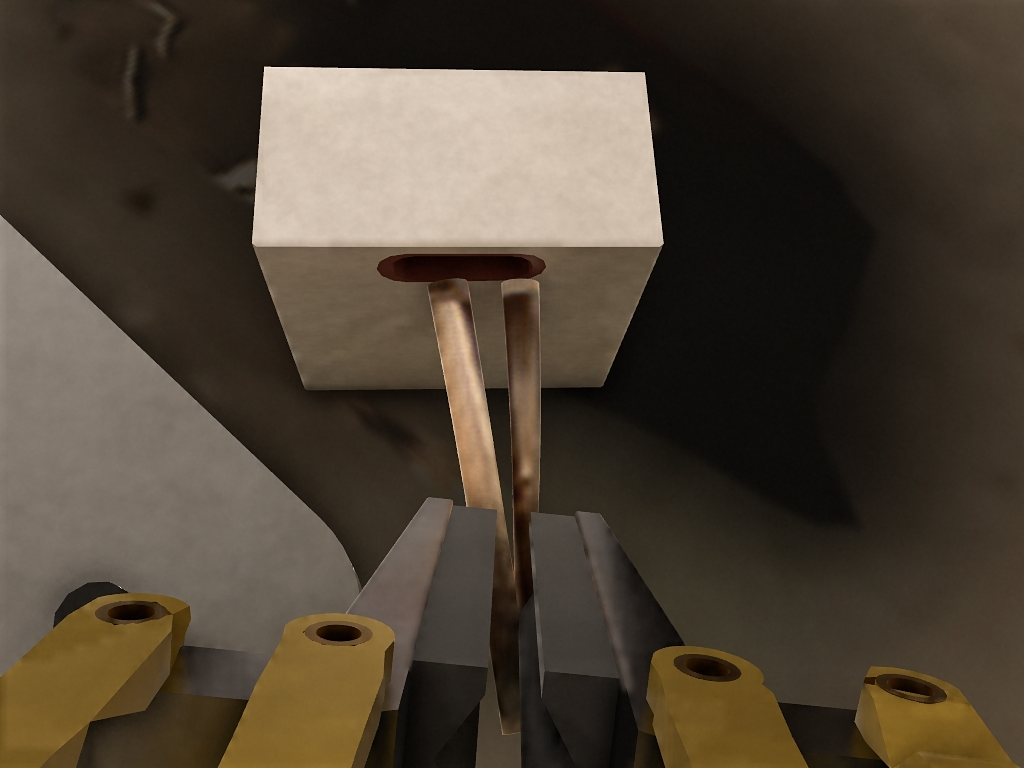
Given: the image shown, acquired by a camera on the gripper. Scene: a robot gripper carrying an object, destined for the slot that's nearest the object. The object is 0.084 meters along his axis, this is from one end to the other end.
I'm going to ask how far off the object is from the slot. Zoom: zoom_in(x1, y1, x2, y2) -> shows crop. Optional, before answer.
zoom_in(210, 160, 800, 750)
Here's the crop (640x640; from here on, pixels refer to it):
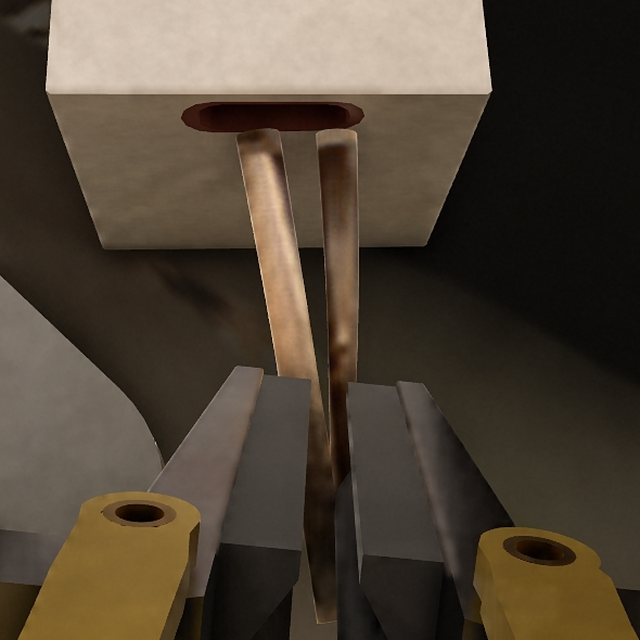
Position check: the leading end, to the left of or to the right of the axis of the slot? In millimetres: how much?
4.1 mm right
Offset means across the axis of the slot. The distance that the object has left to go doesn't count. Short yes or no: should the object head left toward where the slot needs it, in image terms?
Yes
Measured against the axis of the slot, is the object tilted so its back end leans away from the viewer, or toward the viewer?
toward
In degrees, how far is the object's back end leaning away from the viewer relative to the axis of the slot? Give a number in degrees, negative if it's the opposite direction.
-2
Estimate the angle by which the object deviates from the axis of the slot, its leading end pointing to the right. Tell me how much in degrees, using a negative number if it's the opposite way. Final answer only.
-4
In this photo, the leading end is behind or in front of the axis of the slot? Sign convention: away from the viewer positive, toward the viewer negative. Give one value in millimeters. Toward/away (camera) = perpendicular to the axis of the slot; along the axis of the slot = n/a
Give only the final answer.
2.3
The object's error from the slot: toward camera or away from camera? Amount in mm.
Away from camera, 2.3 mm.
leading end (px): [296, 130]
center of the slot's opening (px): [273, 117]
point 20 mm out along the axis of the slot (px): [275, 220]
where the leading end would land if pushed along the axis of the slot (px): [295, 123]
